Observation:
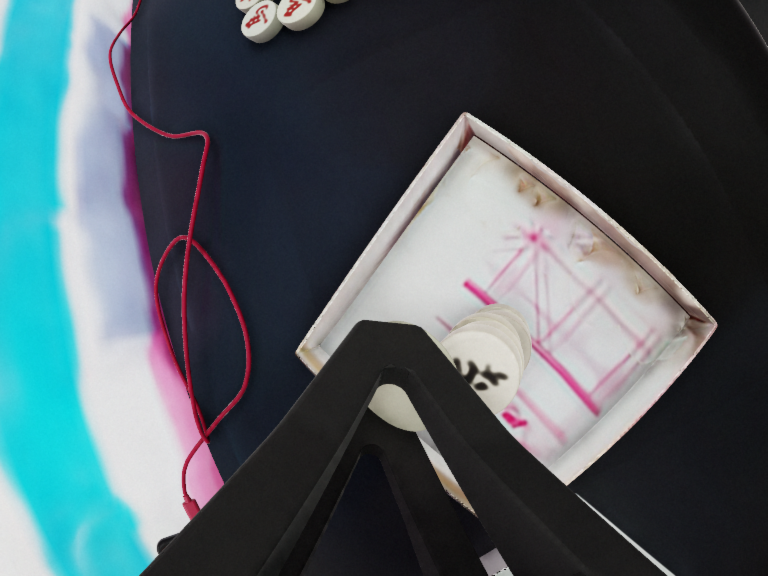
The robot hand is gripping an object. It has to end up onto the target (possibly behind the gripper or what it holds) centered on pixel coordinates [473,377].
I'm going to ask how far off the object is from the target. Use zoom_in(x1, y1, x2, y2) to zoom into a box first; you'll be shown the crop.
zoom_in(240, 210, 550, 520)
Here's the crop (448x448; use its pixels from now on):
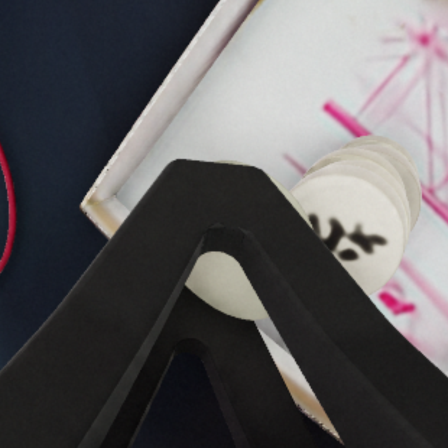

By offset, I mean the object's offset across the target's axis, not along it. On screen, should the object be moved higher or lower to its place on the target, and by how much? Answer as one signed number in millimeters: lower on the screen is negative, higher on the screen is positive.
-6.1 mm

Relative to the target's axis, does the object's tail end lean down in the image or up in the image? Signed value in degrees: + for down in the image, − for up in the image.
+20

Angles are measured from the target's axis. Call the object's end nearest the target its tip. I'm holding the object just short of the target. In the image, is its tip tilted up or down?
Up

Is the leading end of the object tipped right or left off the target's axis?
Right

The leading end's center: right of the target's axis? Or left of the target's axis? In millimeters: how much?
13.2 mm left

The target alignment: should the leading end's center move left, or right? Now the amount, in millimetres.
13.2 mm right

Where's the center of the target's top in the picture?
(336, 241)

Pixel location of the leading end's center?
(251, 224)

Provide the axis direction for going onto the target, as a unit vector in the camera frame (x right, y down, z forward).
[0.37, -0.10, 0.92]

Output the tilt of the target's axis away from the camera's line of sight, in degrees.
20

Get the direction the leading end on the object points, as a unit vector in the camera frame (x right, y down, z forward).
[0.60, -0.42, 0.68]

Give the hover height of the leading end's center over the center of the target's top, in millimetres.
13.2

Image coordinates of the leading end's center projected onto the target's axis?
(325, 266)

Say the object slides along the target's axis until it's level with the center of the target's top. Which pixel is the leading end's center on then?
(271, 205)
